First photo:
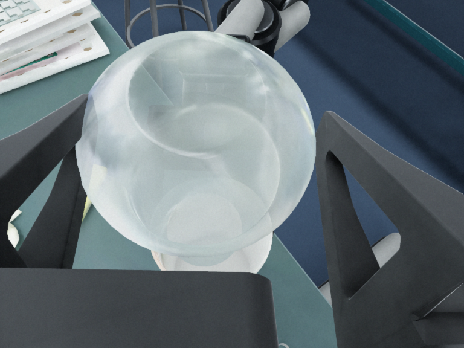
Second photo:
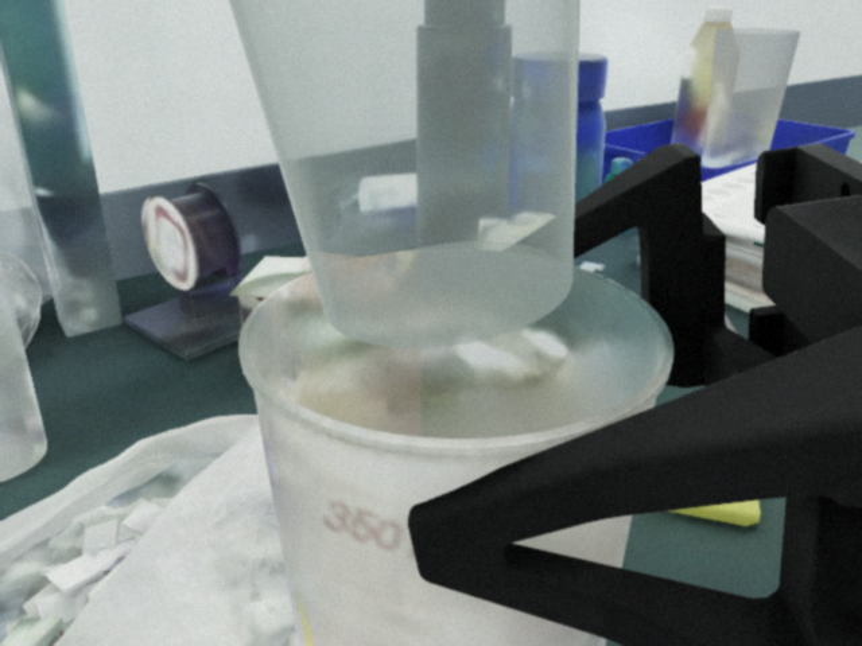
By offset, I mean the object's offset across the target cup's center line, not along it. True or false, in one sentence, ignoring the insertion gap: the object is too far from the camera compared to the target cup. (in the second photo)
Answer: True, it is too far from the camera.
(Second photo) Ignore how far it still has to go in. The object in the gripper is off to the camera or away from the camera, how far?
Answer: Away from the camera, 4 mm.
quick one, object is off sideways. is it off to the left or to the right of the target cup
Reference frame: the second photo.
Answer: to the left
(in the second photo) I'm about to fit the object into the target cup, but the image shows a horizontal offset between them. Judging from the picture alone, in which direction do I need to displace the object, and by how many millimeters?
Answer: Right, 2 mm.
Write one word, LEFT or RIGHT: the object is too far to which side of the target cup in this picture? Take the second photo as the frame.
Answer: LEFT
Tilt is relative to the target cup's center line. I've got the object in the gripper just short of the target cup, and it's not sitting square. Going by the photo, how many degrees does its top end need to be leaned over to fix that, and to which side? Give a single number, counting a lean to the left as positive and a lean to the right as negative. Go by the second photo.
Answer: -7°
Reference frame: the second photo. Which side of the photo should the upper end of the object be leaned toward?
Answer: The right.
